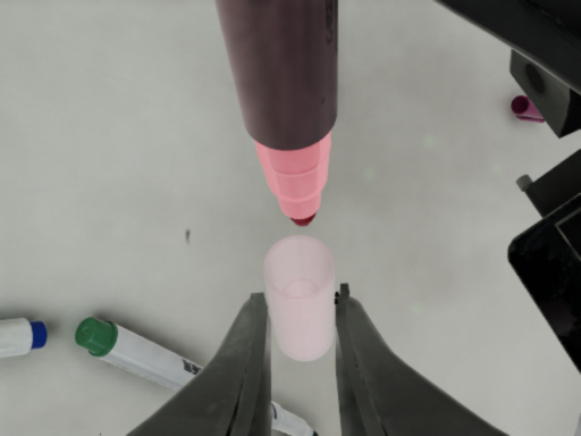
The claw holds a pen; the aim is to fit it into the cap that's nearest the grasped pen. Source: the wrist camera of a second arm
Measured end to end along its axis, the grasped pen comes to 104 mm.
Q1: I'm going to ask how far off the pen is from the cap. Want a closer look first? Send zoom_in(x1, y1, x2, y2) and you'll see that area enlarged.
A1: zoom_in(150, 30, 440, 320)
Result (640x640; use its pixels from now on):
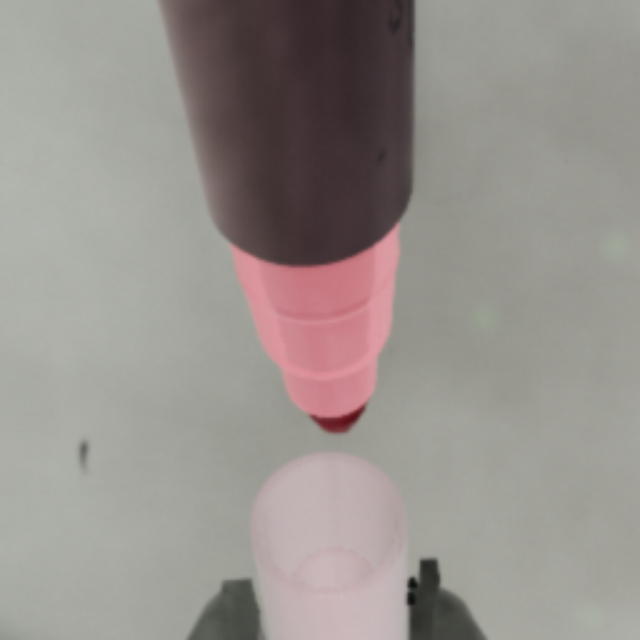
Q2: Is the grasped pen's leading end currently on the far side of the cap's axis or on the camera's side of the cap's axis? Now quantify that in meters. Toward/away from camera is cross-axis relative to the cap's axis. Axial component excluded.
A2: 0.001 m to the far side
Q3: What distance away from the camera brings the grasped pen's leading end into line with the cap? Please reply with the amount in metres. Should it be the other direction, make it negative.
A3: -0.001
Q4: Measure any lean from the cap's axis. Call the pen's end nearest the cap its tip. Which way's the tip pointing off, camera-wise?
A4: Toward the camera.
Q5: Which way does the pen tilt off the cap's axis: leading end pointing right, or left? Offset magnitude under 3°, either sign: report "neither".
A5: neither
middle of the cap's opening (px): (328, 522)
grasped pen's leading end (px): (340, 424)
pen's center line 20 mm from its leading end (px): (321, 253)
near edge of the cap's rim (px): (333, 587)
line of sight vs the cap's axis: 22°
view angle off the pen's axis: 29°
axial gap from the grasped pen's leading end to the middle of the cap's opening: 0.016 m
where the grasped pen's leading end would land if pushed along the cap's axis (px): (345, 515)
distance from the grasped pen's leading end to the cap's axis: 0.002 m
